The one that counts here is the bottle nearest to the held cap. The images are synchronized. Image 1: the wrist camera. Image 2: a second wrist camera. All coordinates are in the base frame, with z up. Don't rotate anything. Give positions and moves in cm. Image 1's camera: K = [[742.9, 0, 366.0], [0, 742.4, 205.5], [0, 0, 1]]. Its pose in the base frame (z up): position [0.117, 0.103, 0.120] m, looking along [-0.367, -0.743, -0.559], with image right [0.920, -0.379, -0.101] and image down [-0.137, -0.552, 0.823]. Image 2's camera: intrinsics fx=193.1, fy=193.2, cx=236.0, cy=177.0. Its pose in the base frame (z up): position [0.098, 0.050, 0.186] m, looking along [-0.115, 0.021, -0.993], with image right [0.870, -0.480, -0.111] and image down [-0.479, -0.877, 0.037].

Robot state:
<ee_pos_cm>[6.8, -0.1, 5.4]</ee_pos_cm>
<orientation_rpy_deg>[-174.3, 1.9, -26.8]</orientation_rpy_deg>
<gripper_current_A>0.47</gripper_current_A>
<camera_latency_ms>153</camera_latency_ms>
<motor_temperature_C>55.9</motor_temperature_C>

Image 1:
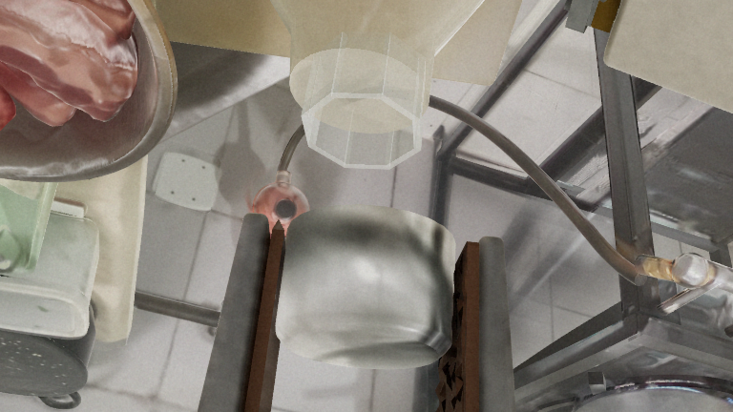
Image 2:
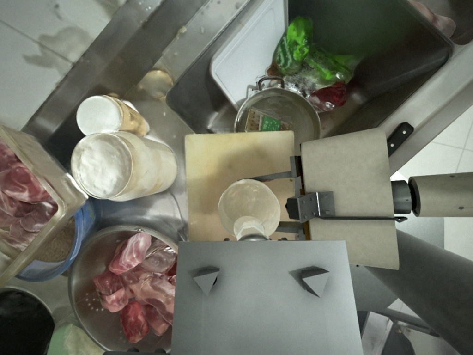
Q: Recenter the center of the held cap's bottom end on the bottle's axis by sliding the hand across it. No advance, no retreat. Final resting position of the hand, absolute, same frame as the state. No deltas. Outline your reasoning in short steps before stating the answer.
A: Now at [6.8, -0.1, 5.4]
Move by [-0.4, 0.2, 0.0]
x: 6.8 - 0.4 = 6.4
y: -0.1 + 0.2 = 0.1
z: 5.4 + 0.0 = 5.4
So: [6.4, 0.1, 5.4]
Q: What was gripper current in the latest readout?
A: 0.47 A
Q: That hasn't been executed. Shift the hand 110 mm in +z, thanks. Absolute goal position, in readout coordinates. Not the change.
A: [6.8, -0.1, 16.4]
